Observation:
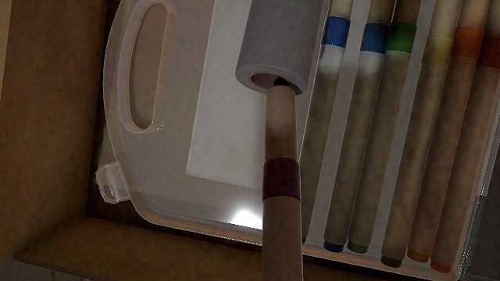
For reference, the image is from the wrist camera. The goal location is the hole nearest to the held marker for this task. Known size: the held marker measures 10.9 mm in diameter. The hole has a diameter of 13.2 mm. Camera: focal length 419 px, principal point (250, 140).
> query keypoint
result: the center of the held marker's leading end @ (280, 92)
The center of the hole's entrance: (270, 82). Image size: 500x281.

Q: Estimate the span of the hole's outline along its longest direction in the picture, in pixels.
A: 40 px
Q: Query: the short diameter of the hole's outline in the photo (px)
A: 15 px
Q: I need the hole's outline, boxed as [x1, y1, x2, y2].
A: [250, 73, 290, 90]
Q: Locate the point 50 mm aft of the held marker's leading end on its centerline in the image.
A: (281, 245)
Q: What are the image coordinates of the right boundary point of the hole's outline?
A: (290, 86)
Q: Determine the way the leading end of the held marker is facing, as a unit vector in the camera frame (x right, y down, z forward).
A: [0.03, -0.87, 0.50]
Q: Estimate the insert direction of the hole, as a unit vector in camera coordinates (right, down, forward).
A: [0.20, -0.95, 0.24]
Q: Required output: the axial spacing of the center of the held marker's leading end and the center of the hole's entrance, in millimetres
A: 4.0 mm
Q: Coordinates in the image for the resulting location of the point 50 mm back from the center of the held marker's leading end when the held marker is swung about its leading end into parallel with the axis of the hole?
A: (248, 248)
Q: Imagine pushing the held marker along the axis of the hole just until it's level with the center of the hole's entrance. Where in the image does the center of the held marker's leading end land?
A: (282, 81)
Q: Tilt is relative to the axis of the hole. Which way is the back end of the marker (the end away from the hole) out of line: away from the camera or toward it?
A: Toward it
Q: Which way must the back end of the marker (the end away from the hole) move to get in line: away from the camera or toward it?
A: Away from the camera
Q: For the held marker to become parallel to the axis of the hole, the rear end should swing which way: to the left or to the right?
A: left
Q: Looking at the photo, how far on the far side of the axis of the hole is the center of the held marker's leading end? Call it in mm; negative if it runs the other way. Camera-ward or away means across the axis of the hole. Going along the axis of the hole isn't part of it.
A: -2.5
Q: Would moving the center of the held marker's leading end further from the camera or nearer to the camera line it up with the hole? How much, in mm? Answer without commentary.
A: further, 2.5 mm
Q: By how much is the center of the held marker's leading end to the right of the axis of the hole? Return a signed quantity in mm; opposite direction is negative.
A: 3.9
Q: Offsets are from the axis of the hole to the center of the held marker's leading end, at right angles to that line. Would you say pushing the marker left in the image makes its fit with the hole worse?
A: No
